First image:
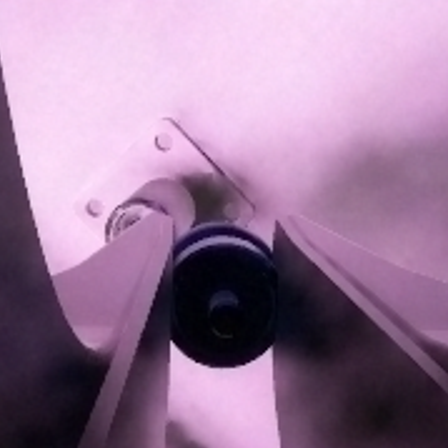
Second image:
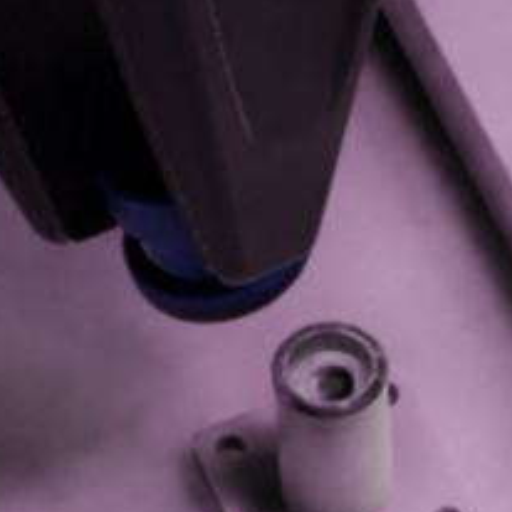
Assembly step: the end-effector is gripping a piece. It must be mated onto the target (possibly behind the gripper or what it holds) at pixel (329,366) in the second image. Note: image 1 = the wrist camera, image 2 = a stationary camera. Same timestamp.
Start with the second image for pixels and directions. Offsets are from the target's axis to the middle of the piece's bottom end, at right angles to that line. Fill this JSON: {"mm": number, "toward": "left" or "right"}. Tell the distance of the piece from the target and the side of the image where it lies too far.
{"mm": 6.9, "toward": "left"}
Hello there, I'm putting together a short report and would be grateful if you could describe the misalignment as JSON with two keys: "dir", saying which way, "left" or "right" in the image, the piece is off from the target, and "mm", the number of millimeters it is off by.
{"dir": "left", "mm": 6.9}
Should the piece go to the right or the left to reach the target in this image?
The right
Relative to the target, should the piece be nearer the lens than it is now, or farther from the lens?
Nearer
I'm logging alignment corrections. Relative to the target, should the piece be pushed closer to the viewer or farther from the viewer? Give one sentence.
It should be pushed closer to the viewer.
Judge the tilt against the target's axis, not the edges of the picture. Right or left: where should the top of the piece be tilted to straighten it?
right
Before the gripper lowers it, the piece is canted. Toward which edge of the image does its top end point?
Left
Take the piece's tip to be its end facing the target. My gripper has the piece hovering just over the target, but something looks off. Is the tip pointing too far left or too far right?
Too far right.
